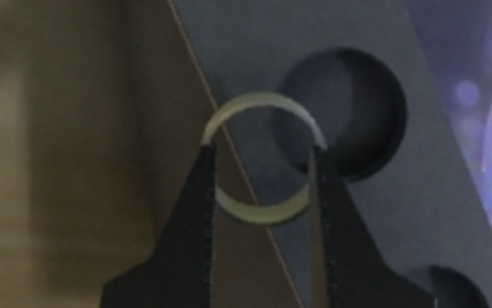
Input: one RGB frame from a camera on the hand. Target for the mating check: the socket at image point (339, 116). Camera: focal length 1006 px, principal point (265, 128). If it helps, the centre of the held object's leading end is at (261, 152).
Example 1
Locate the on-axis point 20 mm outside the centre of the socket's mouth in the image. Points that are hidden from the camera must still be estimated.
(364, 131)

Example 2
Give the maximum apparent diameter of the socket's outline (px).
139 px

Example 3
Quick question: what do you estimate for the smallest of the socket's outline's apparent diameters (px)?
135 px

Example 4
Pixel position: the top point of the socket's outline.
(340, 47)

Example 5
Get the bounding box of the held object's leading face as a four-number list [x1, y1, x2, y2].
[201, 92, 322, 211]

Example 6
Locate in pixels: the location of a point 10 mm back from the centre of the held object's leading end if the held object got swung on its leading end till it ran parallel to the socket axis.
(269, 162)

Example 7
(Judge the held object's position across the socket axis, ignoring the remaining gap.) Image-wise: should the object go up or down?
Up

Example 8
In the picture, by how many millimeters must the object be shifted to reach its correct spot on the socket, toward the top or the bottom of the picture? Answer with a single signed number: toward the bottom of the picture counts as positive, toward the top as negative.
-4.6 mm

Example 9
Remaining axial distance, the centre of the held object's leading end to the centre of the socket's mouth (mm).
Unclear when looking along the axis: about 0 to 16 mm. A look from the side would settle it.

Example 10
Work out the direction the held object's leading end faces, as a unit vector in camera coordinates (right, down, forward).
[-0.04, -0.14, 0.99]

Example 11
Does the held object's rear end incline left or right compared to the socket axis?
Left

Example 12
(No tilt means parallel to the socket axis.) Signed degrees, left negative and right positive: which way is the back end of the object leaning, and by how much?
-4°

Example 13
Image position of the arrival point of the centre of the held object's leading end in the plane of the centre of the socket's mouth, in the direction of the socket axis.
(255, 144)

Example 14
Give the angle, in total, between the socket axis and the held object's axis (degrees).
4°
